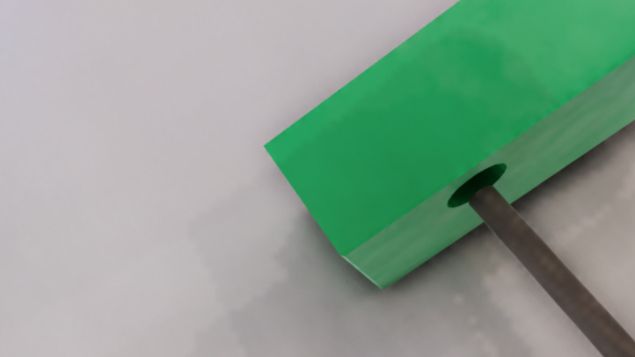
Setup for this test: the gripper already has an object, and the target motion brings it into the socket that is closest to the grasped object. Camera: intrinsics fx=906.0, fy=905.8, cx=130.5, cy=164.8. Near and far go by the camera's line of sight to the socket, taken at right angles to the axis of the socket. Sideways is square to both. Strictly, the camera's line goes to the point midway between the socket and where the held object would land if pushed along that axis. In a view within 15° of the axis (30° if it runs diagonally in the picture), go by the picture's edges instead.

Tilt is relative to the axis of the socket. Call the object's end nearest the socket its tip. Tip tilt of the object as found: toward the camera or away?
As found, the tip is tilted 7.0° away from the camera.
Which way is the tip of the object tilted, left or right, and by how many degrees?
Left, 2.2 degrees
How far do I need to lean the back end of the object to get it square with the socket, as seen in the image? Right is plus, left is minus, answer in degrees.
-2.2°
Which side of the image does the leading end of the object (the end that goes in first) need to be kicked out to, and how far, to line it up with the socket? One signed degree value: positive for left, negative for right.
-2.2°
